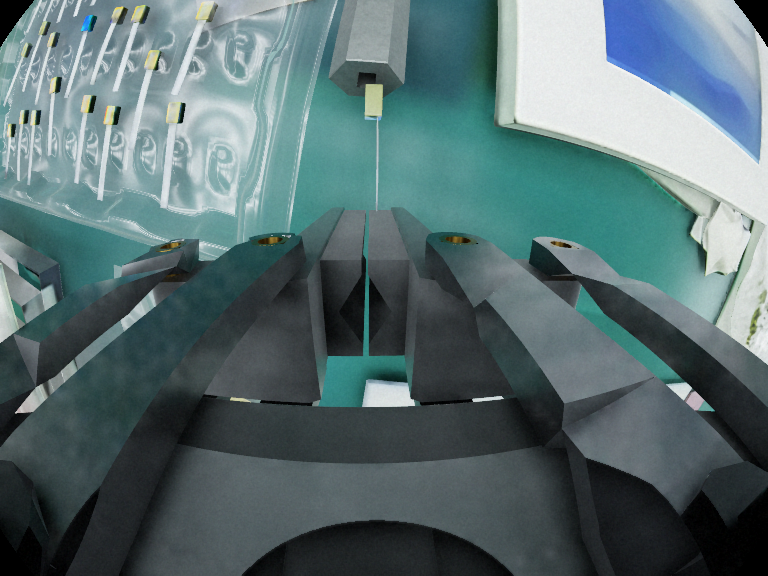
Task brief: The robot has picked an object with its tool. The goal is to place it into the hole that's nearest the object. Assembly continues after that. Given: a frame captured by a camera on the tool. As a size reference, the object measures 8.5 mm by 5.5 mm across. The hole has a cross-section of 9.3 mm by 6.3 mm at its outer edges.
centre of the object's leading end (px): (373, 86)
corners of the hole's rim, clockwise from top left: (356, 72), (376, 73), (374, 88), (356, 87)
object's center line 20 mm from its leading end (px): (372, 142)
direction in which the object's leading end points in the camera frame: [0.03, -0.93, -0.36]
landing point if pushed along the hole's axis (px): (374, 83)
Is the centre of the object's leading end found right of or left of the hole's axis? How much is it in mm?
2.8 mm right
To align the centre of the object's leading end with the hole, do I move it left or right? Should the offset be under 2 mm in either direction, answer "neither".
left
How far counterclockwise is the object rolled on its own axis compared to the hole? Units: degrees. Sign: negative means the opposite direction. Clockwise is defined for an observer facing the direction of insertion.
-1
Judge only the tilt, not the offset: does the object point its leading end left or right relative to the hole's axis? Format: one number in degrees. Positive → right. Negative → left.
-5
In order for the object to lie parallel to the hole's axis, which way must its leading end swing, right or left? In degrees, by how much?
5 degrees right
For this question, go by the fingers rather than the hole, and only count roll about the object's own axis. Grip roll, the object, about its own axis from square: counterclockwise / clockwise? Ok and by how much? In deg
1 degree clockwise
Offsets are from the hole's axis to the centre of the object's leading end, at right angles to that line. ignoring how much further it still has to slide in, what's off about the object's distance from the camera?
it's too far
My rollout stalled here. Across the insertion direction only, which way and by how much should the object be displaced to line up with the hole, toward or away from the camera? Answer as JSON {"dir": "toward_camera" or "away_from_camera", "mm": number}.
{"dir": "toward_camera", "mm": 1.4}
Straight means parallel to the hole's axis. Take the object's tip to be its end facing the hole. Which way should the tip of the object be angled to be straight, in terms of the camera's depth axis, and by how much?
Away from the camera, 19°
